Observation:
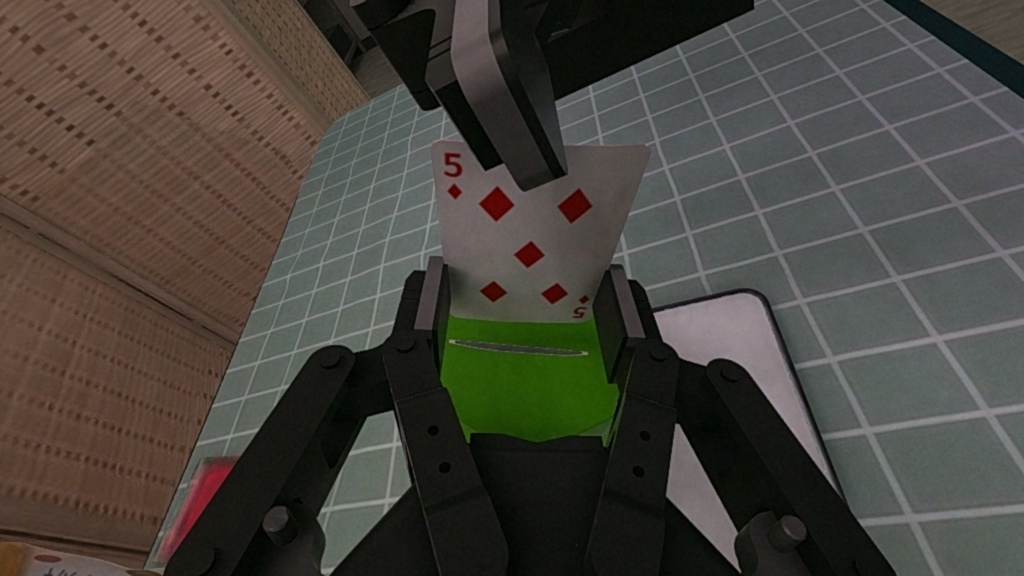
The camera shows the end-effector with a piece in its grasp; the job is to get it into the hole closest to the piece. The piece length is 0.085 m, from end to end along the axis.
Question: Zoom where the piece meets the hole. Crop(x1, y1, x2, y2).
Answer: crop(310, 60, 730, 480)
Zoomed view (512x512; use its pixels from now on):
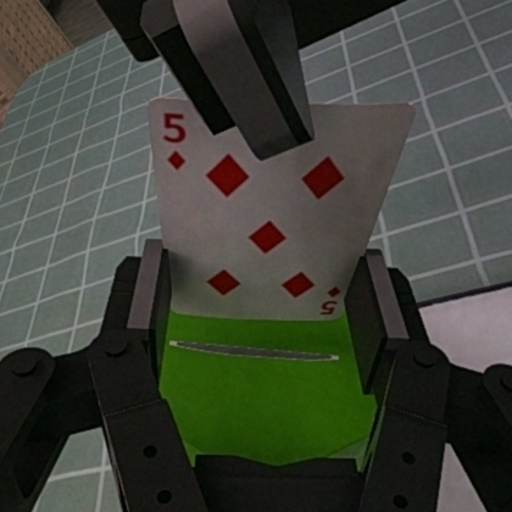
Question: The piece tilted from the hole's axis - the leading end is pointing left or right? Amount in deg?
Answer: right, 3°
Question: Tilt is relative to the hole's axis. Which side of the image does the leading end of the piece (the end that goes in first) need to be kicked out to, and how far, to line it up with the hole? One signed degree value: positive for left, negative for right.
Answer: 3°
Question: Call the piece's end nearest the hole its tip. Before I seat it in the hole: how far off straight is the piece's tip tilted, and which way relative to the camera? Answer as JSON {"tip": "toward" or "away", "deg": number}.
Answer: {"tip": "away", "deg": 14}
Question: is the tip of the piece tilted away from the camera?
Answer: yes
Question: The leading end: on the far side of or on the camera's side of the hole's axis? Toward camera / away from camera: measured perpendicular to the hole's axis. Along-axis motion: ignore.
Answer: camera's side
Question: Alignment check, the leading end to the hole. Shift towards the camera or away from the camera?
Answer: away
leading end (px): (255, 317)
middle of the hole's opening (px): (255, 352)
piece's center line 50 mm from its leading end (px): (269, 217)
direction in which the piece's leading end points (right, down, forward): [-0.06, 0.56, 0.82]
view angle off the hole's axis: 42°
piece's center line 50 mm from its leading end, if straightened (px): (286, 188)
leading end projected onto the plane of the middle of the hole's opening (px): (244, 365)
